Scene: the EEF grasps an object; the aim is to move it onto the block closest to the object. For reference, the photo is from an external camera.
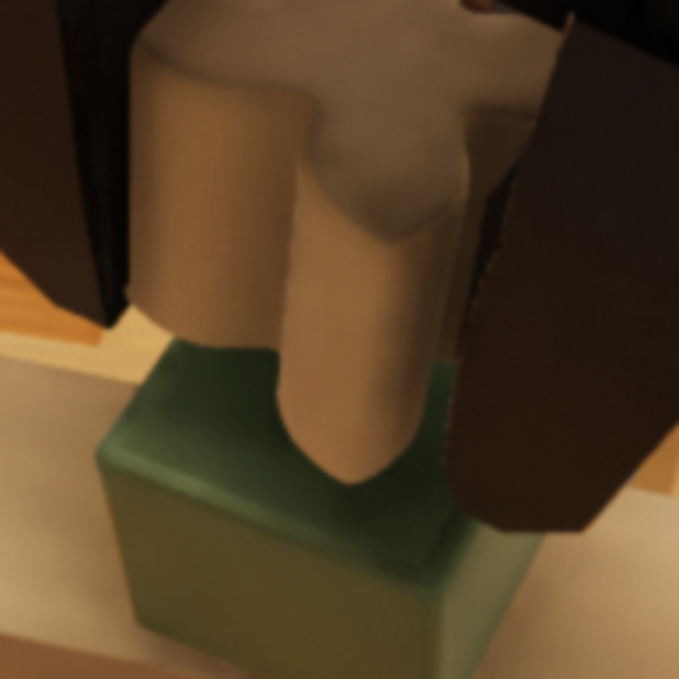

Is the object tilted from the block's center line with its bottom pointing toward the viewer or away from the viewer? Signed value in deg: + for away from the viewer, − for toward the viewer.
-1
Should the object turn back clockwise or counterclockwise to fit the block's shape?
counterclockwise
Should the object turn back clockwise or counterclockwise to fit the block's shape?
counterclockwise
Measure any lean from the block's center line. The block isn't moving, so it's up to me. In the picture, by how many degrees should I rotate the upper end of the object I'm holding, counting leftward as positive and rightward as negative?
7°
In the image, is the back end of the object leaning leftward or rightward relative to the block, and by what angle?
Rightward, 7°
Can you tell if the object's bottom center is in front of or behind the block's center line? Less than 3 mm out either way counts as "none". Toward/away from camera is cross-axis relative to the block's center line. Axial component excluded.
none
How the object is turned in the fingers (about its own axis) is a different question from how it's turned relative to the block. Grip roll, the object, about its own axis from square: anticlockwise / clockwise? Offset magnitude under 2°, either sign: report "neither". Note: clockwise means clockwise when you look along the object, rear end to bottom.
clockwise
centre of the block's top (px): (347, 380)
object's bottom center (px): (348, 309)
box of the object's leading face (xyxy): [104, 137, 578, 504]
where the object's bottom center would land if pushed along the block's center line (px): (352, 378)
